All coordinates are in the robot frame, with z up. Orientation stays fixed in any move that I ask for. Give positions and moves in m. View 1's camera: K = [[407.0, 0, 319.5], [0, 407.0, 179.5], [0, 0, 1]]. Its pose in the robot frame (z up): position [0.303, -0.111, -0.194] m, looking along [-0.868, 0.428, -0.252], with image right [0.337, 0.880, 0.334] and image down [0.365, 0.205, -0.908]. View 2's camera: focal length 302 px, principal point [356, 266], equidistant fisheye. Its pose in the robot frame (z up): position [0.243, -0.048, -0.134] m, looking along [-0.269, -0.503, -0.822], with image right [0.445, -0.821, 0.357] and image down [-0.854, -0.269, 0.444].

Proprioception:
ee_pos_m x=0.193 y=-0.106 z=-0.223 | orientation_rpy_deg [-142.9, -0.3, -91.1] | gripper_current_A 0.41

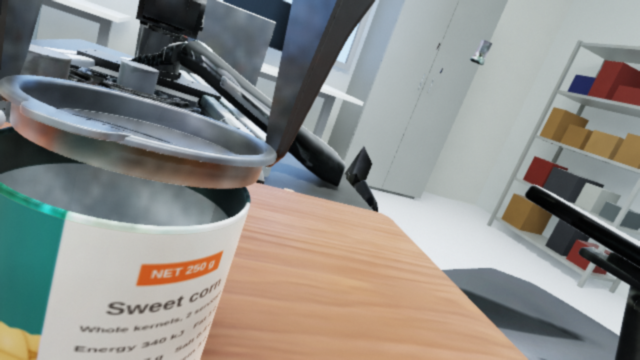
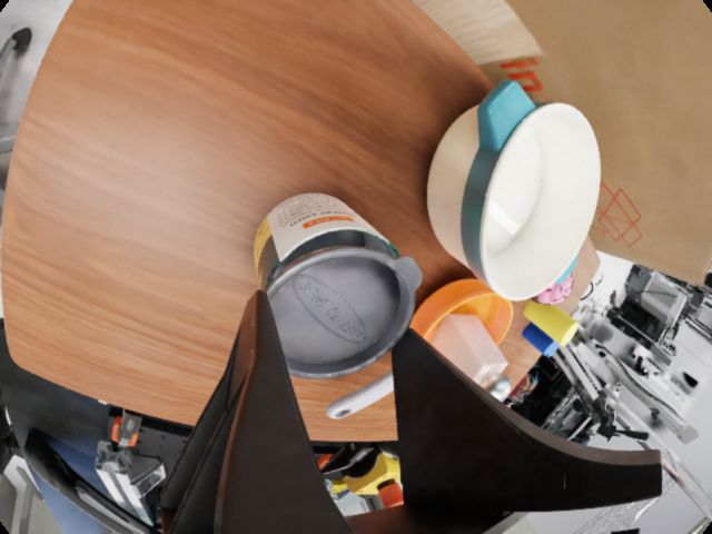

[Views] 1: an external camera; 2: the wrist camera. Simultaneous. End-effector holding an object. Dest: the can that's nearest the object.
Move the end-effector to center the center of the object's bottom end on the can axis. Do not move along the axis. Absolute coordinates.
x=0.196 y=-0.109 z=-0.223
